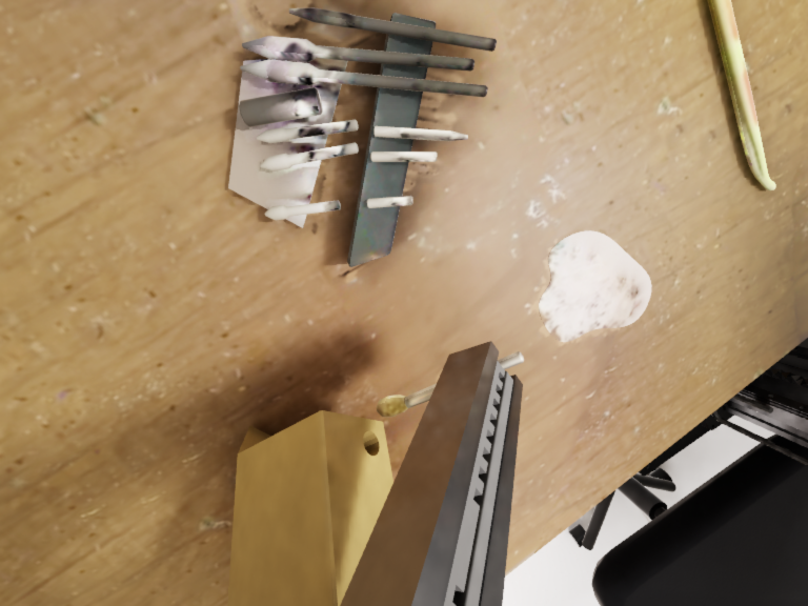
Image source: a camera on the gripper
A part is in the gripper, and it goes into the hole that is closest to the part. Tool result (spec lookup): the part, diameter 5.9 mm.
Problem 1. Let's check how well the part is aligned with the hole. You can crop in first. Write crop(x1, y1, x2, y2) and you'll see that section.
crop(340, 340, 490, 490)
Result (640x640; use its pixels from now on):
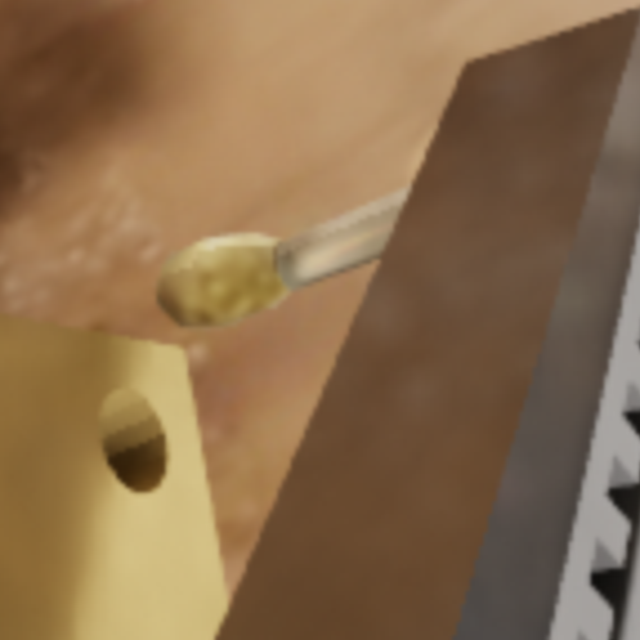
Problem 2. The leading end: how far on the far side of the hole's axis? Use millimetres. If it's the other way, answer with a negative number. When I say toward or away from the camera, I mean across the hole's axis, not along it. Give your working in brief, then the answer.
Leading end at (167, 300), hole at (134, 439)
Gap along the axis ≈ 1.6 mm
Pushed straight in, it lands at (150, 308)
Its miss has a component of 62.1 px to the far side
Scale that way ≈ 9.04 px/mm
Offset = 62.1 / 9.04 = 6.9 mm
So: 6.9
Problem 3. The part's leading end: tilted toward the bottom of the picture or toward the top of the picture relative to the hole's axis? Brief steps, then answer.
Leading end at (167, 300)
10 mm back along its center line: (278, 255)
If it were straight, that would be at (280, 246)
The difference has a component of 8.0 px toward the bottom of the picture
At about 15.46 px/mm, that's 8.0 / 15.46 = 0.5 mm
Its tail end leans asin(0.5 / 10) = 3° that way, so its leading end points toward the top of the picture
So: Up
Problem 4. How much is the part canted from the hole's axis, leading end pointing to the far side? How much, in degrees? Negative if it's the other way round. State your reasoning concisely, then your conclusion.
If it were straight, the part would be seen about 55° from end-on
It's seen about 51° from end-on
Its tail end leans 55 - 51 = 4° to the near side, so its leading end points to the far side
So: 4
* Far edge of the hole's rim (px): (162, 425)
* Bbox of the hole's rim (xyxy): [99, 388, 168, 493]
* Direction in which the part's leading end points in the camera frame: [-0.77, 0.44, 0.46]
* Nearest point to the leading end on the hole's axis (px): (153, 431)
